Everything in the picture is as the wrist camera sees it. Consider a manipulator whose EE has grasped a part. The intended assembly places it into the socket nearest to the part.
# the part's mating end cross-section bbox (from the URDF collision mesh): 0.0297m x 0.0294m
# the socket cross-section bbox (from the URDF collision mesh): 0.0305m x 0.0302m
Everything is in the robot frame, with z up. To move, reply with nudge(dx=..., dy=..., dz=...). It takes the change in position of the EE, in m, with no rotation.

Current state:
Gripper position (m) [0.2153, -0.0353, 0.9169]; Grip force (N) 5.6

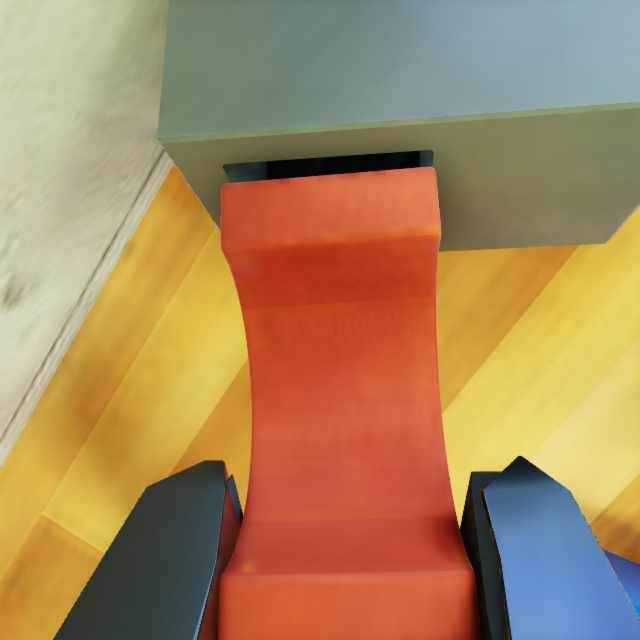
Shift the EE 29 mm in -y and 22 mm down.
nudge(dx=0.0000, dy=-0.0290, dz=-0.0220)
